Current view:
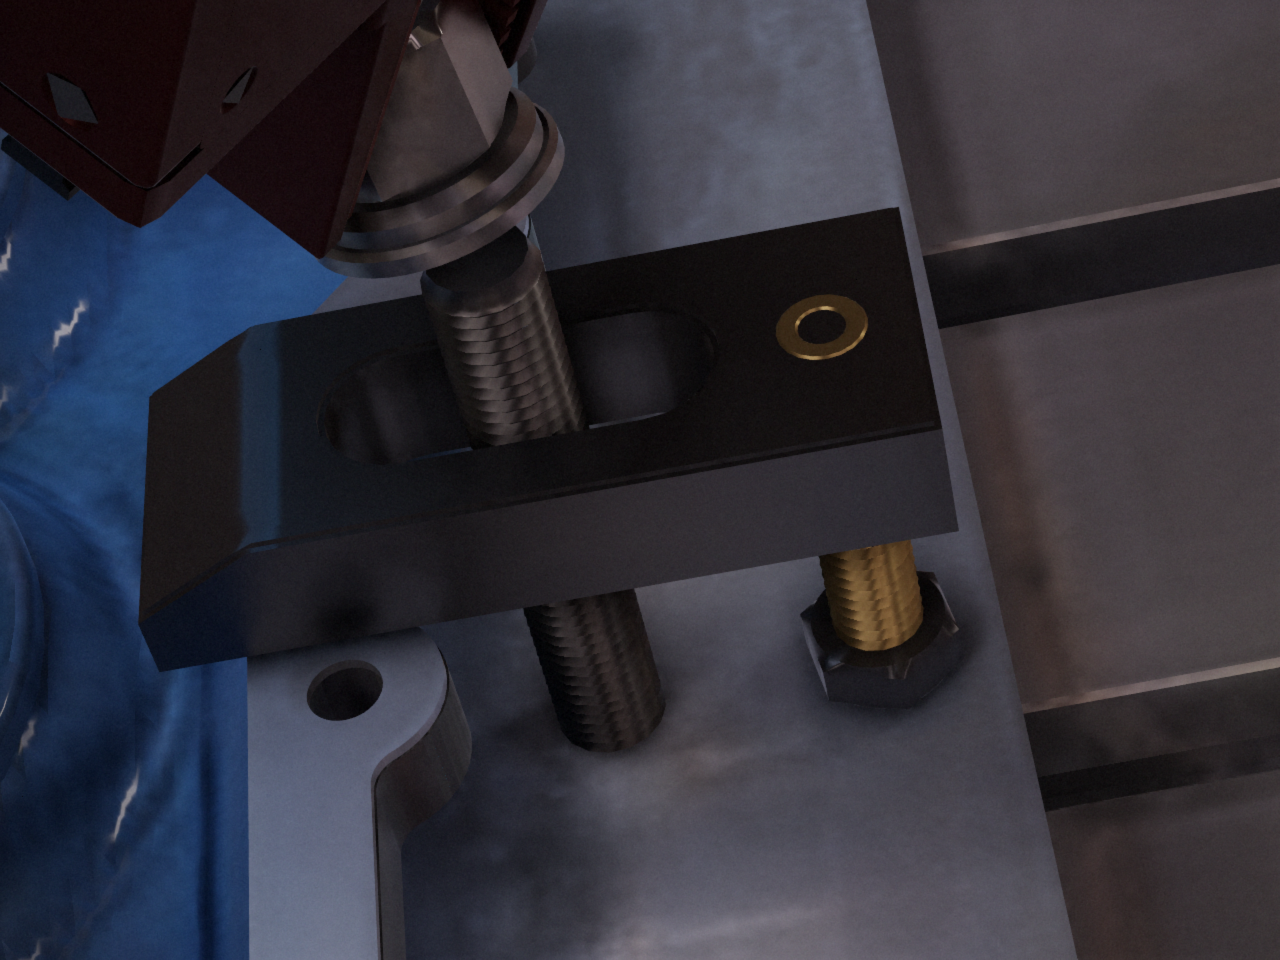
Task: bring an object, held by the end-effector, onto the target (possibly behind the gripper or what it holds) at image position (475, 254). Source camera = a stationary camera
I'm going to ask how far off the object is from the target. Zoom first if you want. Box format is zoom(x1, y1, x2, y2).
zoom(250, 0, 660, 410)
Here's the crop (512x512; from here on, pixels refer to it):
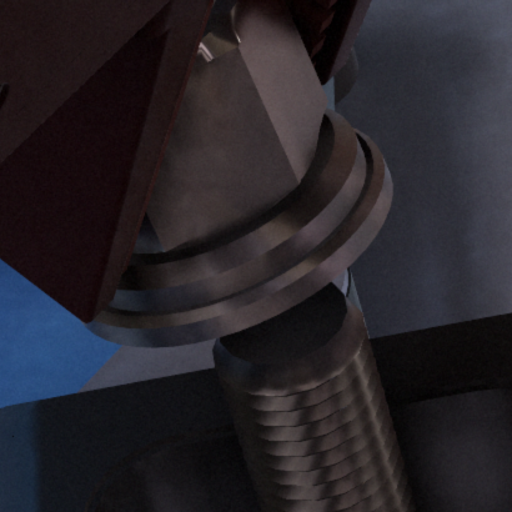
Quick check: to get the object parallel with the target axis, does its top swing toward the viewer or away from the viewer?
toward
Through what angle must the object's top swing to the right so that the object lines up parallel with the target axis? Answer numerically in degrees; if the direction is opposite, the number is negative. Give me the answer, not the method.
7
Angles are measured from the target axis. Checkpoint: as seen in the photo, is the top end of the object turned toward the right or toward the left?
left
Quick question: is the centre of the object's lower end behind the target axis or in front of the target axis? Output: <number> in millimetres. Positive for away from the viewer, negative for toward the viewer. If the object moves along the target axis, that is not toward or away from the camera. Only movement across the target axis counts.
2.4
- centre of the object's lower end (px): x=231, y=240
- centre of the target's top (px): x=282, y=318
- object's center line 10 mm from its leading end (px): x=191, y=153
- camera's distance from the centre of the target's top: 38.3 cm
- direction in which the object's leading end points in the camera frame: [0.33, 0.75, 0.58]
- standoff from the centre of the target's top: 8.8 mm
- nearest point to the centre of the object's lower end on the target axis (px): x=261, y=249
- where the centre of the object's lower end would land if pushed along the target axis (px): x=253, y=309
